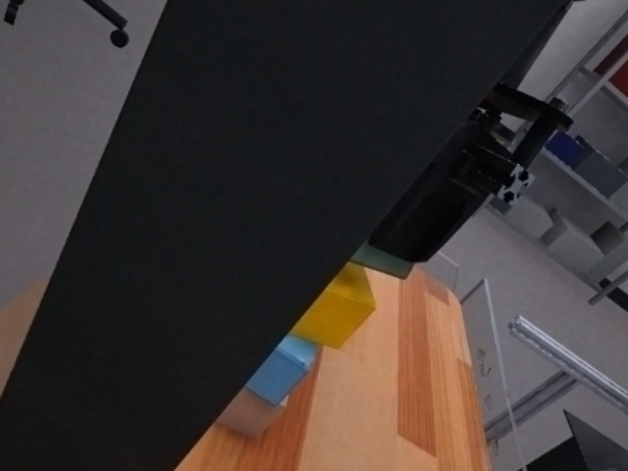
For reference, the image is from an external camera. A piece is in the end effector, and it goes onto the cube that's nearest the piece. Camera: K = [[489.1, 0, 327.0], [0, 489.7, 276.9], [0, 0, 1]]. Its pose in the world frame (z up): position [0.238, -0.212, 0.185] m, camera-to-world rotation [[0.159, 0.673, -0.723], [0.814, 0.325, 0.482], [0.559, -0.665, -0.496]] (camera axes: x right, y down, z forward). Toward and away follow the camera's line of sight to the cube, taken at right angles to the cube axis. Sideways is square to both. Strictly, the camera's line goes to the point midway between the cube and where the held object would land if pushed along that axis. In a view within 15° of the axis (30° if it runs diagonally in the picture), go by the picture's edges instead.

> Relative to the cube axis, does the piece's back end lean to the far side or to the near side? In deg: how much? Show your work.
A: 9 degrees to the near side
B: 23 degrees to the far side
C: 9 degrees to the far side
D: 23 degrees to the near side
Lower end at (363, 255)
10 mm back along its center line: (374, 234)
If it were straight, that would be at (378, 238)
The difference has a component of 1.4 px to the far side
At about 0.96 px/mm, that's 1.4 / 0.96 = 1.5 mm
Its back end leans asin(1.5 / 10) = 9° that way, so its lower end points to the near side
So: C

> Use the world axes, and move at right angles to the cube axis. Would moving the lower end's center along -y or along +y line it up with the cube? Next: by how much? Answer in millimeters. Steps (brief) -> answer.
Move right ≈ -0.6 mm, along [0.58, 0.82, 0.00]
Move to the far side ≈ -1.8 mm, along [-0.82, 0.58, 0.00]
y: -0.6 × 0.82 + -1.8 × 0.58 = -1.5 mm
So: -y, 1.5 mm

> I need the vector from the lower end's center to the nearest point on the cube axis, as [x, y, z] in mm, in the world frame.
[1.2, -1.5, 0.0]

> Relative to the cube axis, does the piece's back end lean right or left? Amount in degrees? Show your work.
Lower end at (363, 255)
10 mm back along its center line: (374, 234)
If it were straight, that would be at (378, 238)
The difference has a component of 5.5 px left
At about 2.49 px/mm, that's 5.5 / 2.49 = 2.2 mm
Its back end leans asin(2.2 / 10) = 13° that way, so its lower end points right
So: Left, 13 degrees

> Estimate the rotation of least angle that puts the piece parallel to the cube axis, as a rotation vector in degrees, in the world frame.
[-6, 14, 0]

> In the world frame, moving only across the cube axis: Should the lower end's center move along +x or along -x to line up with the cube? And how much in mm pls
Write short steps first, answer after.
Move right ≈ -0.6 mm, along [0.58, 0.82, 0.00]
Move to the far side ≈ -1.8 mm, along [-0.82, 0.58, 0.00]
x: -0.6 × 0.58 + -1.8 × -0.82 = 1.1 mm
So: +x, 1.1 mm

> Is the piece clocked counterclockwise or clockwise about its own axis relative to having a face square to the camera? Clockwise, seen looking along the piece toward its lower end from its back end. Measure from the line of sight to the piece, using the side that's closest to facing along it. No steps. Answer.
Counterclockwise
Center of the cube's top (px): (345, 274)
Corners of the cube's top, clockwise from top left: (312, 241), (364, 263), (378, 308), (322, 286)
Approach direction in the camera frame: [-0.56, 0.66, 0.50]
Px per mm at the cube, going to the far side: 1.1
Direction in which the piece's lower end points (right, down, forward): [-0.42, 0.84, 0.34]
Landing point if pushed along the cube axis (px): (347, 273)
